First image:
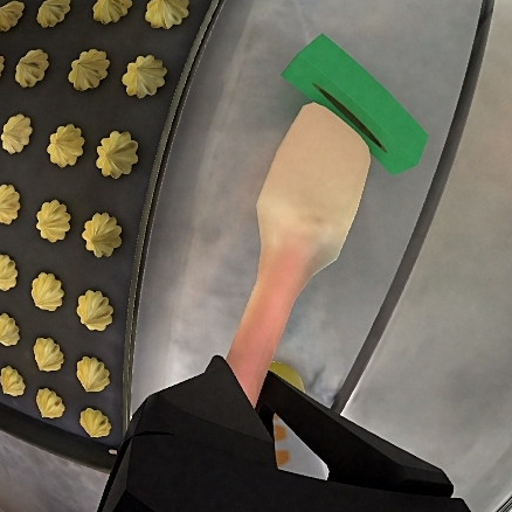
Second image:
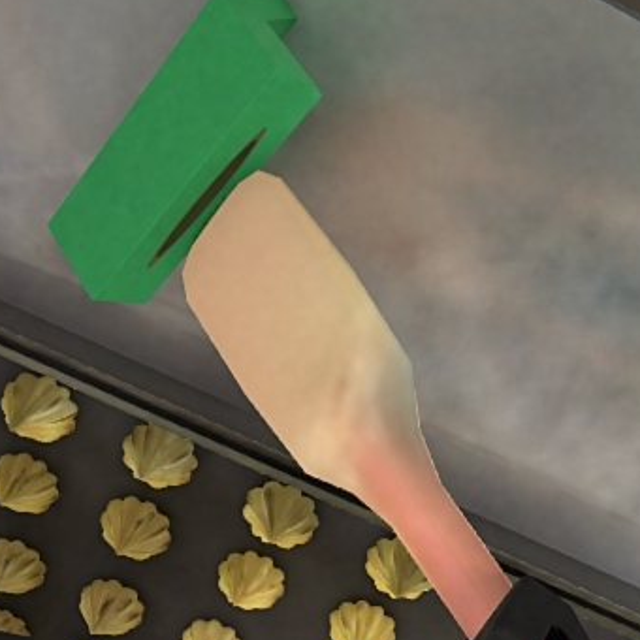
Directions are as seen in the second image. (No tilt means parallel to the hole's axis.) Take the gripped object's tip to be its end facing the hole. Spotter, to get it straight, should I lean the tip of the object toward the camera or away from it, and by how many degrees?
Toward the camera, 10°
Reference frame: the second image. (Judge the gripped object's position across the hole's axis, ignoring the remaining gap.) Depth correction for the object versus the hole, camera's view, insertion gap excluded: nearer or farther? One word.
nearer
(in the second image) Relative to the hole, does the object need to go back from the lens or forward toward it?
Forward toward the lens, 4.0 mm.
